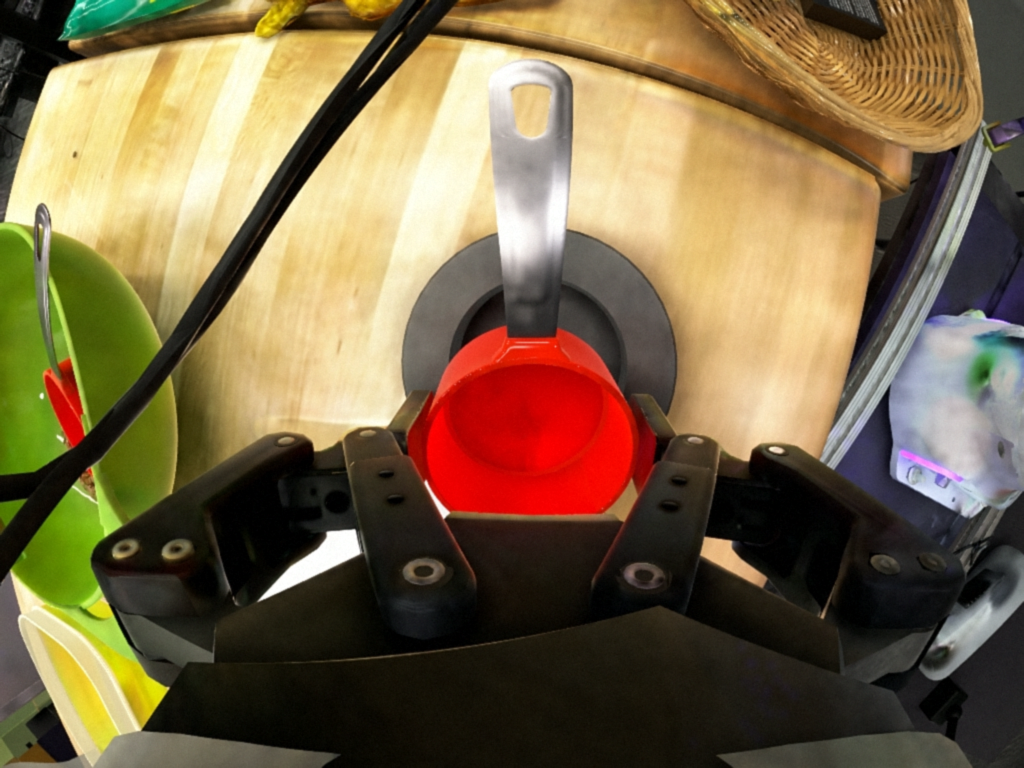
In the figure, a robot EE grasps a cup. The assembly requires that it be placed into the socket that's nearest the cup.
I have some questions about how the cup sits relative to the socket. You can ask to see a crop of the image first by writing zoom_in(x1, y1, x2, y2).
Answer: zoom_in(330, 140, 730, 540)
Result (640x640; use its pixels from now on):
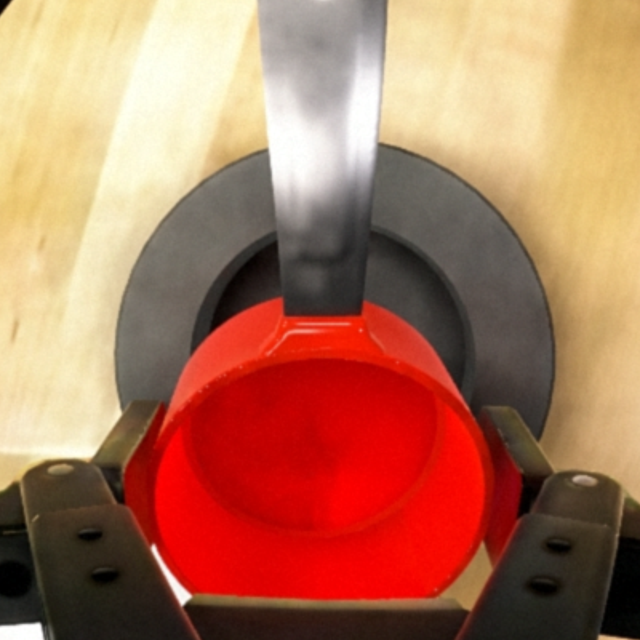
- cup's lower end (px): (314, 426)
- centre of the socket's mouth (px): (331, 363)
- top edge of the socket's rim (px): (331, 218)
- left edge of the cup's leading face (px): (173, 431)
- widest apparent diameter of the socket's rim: 286 px
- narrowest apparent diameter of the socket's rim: 282 px
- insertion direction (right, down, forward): [0.11, -0.13, 0.99]
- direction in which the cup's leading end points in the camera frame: [-0.01, -0.43, 0.90]
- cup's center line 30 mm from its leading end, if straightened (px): (300, 457)
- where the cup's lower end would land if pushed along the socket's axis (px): (317, 417)
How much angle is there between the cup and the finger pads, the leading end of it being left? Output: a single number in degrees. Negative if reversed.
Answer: 3
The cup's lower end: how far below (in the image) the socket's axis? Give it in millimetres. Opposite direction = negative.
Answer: 12.1
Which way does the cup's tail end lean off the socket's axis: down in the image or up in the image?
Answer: down
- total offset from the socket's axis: 12.5 mm
